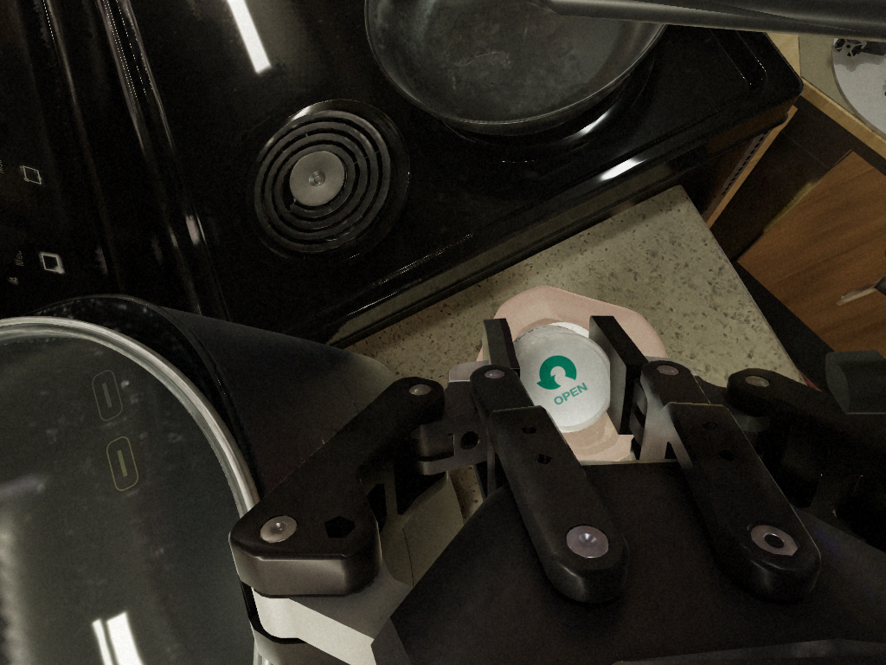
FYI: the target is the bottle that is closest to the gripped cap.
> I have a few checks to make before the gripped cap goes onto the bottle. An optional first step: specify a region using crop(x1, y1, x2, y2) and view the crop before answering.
crop(450, 300, 630, 480)
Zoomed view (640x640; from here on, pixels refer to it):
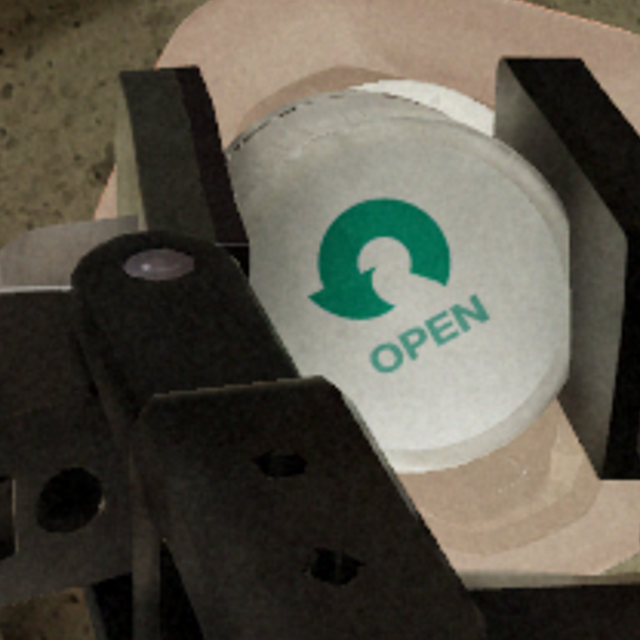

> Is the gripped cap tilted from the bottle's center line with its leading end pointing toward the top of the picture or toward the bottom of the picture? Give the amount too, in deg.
Up, 16°

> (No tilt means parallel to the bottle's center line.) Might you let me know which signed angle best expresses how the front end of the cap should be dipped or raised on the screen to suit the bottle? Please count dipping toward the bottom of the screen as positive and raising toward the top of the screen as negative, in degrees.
+16°

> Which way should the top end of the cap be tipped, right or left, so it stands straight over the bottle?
It should be tipped left.

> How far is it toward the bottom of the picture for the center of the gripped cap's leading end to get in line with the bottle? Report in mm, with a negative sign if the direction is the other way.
-5

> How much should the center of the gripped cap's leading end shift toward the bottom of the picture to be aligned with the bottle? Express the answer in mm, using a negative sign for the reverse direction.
-5

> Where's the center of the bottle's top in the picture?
(393, 210)

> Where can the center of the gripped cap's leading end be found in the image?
(352, 256)

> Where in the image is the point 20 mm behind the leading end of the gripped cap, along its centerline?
(395, 300)

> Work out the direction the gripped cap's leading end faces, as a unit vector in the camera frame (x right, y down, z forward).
[0.03, -0.10, 0.99]

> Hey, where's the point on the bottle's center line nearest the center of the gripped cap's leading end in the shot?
(392, 199)

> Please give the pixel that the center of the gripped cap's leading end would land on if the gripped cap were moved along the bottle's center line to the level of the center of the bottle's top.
(355, 265)

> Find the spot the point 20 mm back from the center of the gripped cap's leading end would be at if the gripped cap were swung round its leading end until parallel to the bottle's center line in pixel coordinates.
(344, 234)
